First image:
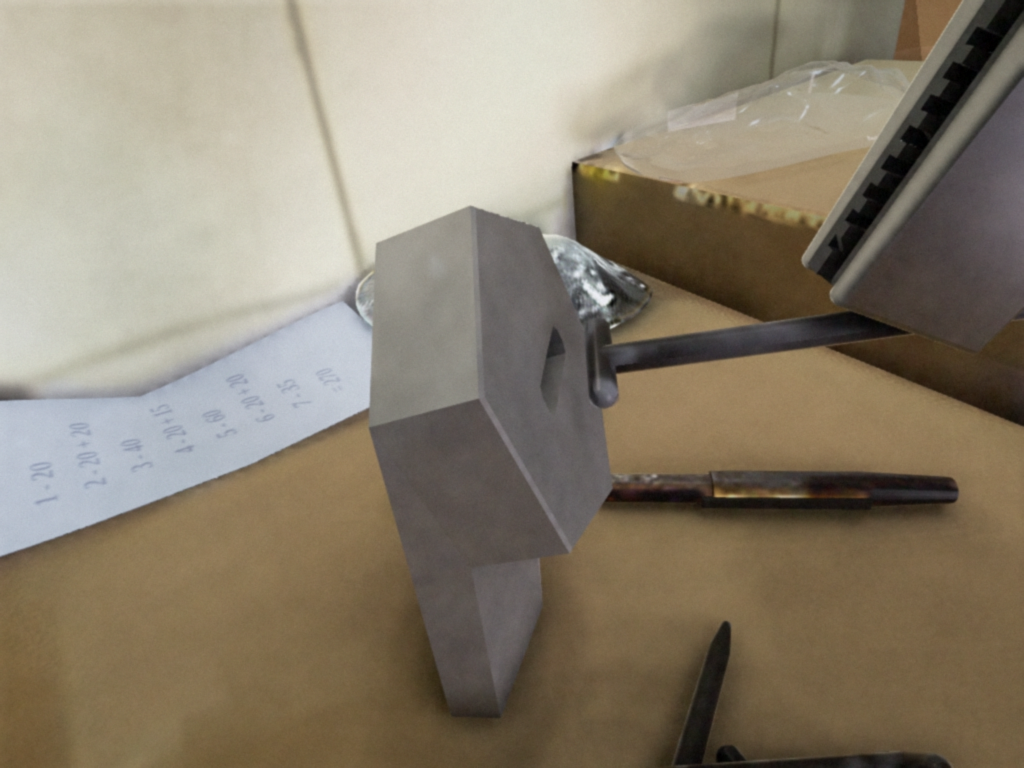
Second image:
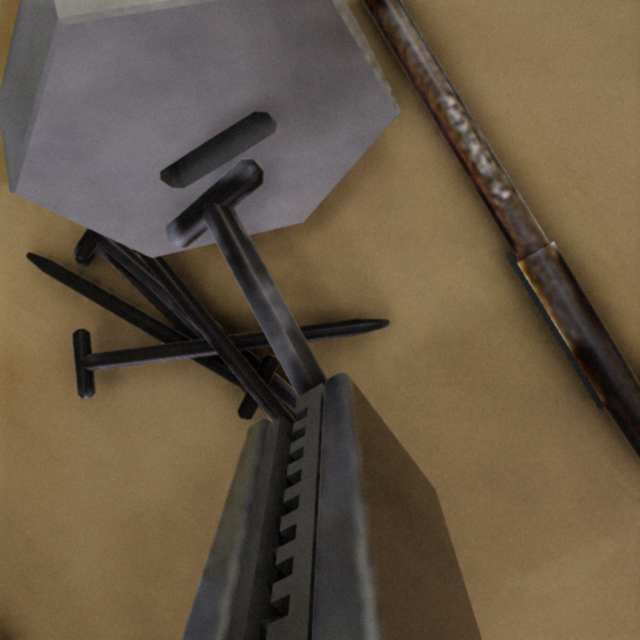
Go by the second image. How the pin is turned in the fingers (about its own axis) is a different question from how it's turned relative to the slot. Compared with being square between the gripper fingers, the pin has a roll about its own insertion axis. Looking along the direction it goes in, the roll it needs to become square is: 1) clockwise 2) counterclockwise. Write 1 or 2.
1
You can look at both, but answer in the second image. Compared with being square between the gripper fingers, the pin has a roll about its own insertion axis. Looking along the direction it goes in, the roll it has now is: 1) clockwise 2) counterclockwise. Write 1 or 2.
2
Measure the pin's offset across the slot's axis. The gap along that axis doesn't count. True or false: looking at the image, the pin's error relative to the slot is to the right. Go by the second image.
False
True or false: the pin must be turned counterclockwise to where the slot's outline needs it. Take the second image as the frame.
False
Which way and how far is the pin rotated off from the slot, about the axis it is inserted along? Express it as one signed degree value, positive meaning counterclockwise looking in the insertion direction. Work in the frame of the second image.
+9°
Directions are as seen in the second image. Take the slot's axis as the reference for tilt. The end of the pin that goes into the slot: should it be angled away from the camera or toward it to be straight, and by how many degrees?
Away from the camera, 9°
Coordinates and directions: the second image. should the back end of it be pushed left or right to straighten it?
left
